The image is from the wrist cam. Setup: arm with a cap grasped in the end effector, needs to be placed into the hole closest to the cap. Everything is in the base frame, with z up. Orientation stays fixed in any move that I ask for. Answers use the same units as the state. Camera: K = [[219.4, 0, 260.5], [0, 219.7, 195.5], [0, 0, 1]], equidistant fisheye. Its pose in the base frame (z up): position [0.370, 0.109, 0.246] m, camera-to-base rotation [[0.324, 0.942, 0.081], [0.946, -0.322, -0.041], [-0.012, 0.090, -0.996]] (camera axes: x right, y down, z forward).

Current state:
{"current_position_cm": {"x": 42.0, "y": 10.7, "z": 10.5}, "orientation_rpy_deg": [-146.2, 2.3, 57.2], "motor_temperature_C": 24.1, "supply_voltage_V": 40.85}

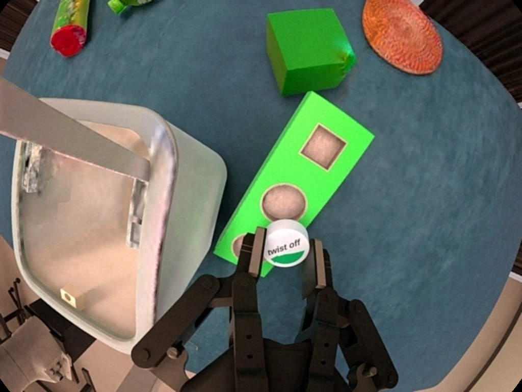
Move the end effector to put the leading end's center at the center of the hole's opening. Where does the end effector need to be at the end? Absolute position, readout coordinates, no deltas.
{"x": 40.0, "y": 11.5, "z": 8.4}
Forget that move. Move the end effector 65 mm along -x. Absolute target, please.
{"x": 35.5, "y": 10.7, "z": 10.5}
